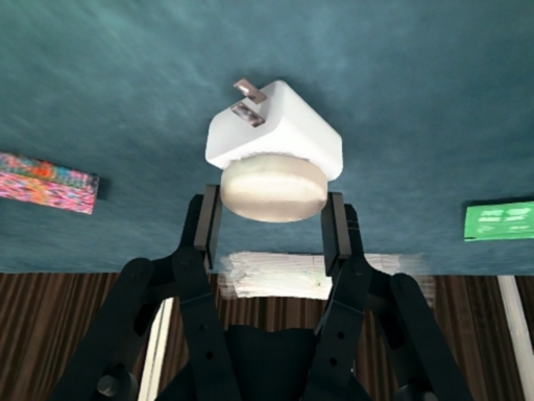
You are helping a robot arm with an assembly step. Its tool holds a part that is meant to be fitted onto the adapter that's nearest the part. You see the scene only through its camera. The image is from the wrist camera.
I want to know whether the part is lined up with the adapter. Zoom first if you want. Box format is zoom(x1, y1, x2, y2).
zoom(160, 50, 370, 260)
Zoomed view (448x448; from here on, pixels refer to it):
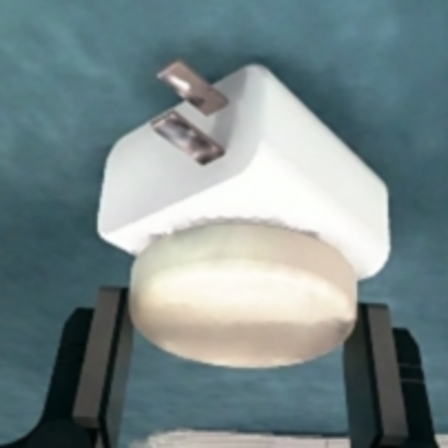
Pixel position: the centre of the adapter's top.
x=244, y=259
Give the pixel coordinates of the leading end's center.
x=243, y=284
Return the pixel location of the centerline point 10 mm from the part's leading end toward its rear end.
x=241, y=320
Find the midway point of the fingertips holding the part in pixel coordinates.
x=241, y=327
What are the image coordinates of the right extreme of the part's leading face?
x=355, y=289
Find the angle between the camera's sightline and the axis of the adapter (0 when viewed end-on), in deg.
61.9°
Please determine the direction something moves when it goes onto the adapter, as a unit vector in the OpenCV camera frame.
[0.05, -0.92, 0.39]
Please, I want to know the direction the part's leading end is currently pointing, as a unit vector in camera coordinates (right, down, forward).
[0.05, -0.90, 0.42]
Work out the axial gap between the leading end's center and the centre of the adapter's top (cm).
0.21 cm
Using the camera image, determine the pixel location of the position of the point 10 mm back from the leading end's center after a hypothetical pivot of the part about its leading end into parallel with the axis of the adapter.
x=241, y=321
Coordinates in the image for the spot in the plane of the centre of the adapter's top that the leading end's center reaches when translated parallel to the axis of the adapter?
x=243, y=276
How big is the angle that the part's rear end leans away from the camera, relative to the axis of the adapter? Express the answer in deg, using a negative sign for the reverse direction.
-2.3
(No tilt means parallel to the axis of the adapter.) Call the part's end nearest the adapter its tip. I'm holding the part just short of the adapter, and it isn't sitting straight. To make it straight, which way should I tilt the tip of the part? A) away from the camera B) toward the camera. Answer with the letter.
B
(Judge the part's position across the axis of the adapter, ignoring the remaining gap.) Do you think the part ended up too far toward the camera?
No
